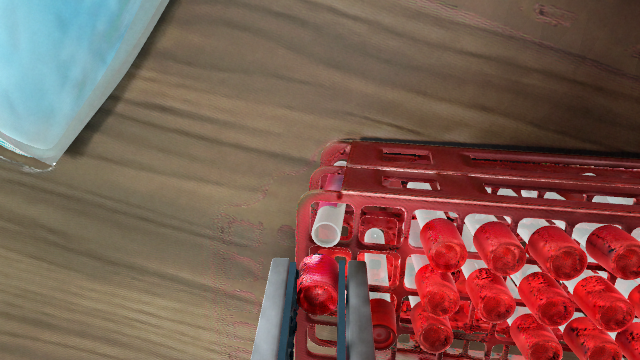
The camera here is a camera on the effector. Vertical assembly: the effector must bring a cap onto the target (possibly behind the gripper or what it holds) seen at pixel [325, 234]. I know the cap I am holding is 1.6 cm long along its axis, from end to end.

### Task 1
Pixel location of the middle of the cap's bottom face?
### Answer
(319, 270)

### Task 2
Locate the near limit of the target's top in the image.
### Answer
(329, 221)

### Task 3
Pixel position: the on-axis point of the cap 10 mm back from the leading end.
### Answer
(318, 287)

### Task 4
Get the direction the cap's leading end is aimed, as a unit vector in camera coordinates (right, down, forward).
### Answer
[0.04, -0.40, 0.92]

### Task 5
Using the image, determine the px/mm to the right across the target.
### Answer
2.6

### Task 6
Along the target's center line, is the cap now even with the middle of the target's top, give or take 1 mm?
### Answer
No

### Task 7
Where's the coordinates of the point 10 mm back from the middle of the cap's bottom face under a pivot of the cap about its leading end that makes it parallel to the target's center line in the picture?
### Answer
(315, 286)

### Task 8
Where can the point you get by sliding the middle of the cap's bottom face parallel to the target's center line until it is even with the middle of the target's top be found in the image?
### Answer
(325, 244)

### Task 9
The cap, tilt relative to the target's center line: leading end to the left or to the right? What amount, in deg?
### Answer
Left, 6 deg

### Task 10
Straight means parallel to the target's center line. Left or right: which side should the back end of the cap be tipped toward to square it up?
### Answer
Left

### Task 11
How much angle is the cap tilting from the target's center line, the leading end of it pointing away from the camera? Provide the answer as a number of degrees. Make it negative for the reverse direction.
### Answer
0

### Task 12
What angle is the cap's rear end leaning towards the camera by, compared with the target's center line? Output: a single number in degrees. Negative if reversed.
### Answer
0

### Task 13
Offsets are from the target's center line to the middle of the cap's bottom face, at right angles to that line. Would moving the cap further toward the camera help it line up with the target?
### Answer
Yes

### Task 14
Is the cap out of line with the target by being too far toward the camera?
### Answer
No
